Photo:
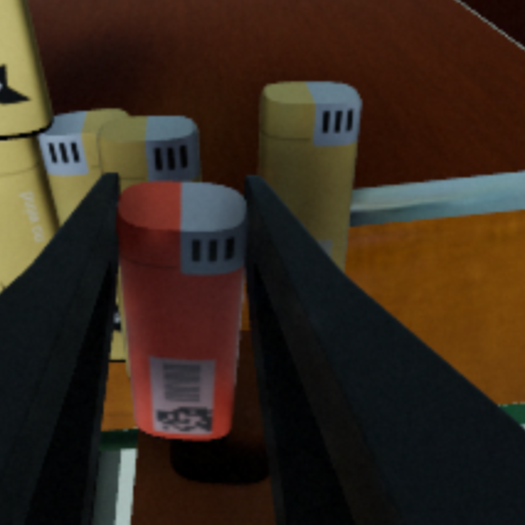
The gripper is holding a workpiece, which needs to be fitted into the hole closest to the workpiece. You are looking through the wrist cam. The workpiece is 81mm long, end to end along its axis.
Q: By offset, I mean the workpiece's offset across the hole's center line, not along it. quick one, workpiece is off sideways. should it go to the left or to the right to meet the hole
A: to the right
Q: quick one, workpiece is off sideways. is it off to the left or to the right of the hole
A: to the left
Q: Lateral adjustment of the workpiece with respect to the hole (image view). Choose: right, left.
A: Right
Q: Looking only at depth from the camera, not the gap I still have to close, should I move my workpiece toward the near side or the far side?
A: Toward the near side.
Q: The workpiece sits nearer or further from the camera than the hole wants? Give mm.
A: Further, 3 mm.
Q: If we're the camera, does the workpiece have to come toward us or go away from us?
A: toward us
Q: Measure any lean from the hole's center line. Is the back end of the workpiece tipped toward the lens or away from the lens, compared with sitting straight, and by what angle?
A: Toward the lens, 10°
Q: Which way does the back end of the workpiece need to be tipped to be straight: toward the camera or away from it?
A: The back end needs to be tipped away from the camera.
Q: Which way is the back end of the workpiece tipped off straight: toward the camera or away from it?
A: The back end is tipped toward the camera.
